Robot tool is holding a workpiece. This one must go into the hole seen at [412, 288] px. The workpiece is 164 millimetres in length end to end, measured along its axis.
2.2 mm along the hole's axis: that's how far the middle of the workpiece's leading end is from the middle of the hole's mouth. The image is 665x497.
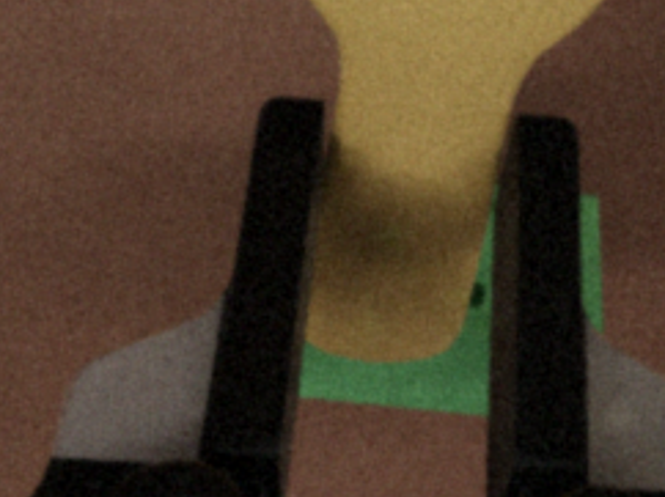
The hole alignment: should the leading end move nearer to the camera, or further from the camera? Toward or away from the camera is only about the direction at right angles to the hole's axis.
further
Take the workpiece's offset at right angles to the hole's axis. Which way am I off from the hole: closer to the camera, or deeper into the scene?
Closer to the camera.
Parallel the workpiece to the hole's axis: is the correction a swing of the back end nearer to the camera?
no
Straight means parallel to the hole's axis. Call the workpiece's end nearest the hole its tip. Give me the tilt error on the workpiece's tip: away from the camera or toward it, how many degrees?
Away from the camera, 11°
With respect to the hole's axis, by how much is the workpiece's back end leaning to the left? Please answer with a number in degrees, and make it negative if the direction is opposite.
+1
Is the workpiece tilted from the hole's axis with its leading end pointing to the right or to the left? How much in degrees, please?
right, 1°
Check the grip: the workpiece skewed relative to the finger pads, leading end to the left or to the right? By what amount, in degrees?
left, 1°
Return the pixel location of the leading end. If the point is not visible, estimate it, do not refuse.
(374, 352)
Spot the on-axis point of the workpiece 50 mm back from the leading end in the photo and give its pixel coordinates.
(396, 250)
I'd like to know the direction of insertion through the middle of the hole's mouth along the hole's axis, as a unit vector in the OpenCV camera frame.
[-0.22, 0.61, 0.76]
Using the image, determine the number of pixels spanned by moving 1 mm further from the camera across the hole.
5.2
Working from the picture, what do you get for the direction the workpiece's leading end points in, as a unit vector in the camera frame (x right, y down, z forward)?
[-0.15, 0.46, 0.88]
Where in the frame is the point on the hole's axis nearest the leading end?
(414, 282)
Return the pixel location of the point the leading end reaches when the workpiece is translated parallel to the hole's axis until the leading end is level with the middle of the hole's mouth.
(372, 358)
